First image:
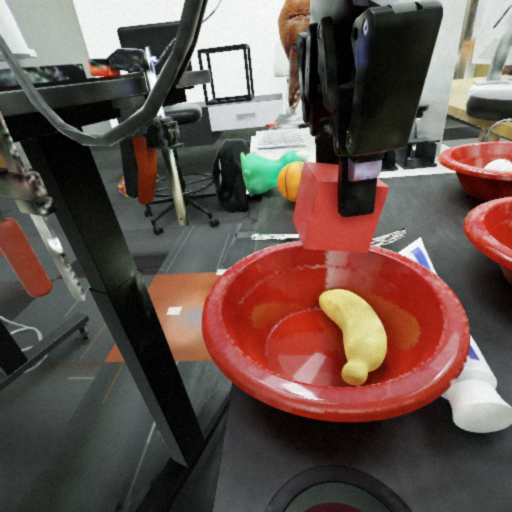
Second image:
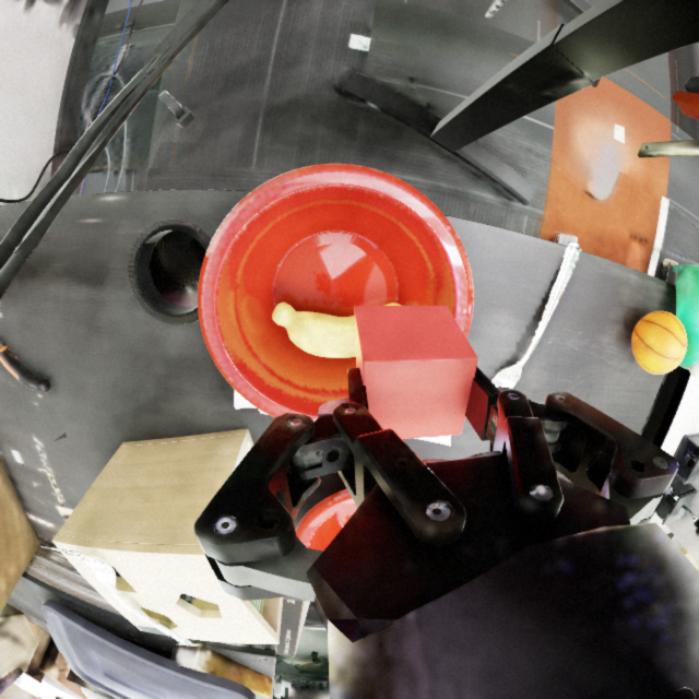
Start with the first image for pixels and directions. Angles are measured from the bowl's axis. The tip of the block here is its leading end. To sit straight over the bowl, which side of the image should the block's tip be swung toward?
Right
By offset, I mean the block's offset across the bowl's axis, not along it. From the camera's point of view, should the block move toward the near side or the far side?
Toward the near side.
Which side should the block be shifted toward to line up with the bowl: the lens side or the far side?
the lens side
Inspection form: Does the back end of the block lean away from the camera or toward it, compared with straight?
The back end leans 4° away from the camera.
